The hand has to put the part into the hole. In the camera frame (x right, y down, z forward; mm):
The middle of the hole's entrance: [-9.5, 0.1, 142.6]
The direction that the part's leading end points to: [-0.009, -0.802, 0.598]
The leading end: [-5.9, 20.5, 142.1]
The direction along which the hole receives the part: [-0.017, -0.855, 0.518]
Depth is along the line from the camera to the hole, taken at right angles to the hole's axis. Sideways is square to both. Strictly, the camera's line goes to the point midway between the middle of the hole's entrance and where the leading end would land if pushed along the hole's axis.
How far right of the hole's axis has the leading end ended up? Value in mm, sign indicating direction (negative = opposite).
4

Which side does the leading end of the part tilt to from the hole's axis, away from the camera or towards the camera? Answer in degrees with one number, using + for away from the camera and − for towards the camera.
6

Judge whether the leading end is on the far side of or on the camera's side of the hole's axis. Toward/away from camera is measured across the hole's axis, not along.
Far side

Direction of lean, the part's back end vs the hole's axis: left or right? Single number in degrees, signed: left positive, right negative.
1
